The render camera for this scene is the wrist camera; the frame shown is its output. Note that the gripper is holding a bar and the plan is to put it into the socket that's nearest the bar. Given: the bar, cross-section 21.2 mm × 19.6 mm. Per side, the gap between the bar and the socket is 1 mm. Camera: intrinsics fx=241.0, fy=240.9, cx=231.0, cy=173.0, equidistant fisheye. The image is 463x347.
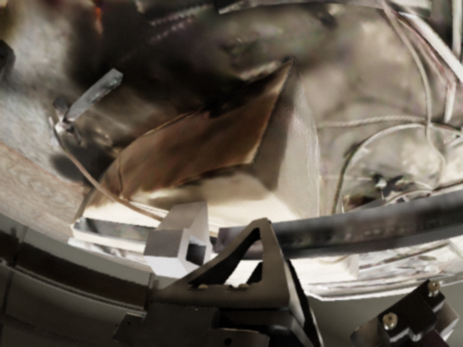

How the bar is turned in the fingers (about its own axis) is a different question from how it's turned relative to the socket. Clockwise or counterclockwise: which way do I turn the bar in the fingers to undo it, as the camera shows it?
clockwise
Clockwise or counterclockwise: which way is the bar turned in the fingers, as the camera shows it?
counterclockwise
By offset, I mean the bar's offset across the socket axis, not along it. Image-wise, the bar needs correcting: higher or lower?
Lower
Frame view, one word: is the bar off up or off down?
up
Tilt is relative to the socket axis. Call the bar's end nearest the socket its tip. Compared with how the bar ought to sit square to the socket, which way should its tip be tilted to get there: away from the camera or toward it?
Toward it
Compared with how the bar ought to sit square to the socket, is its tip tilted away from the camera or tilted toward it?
Away from the camera
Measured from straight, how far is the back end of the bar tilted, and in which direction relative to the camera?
4°, toward the camera
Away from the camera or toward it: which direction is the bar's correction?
Away from the camera.
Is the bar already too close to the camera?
Yes
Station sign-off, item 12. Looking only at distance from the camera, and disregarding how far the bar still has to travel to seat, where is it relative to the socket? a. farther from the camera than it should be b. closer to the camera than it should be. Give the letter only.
b
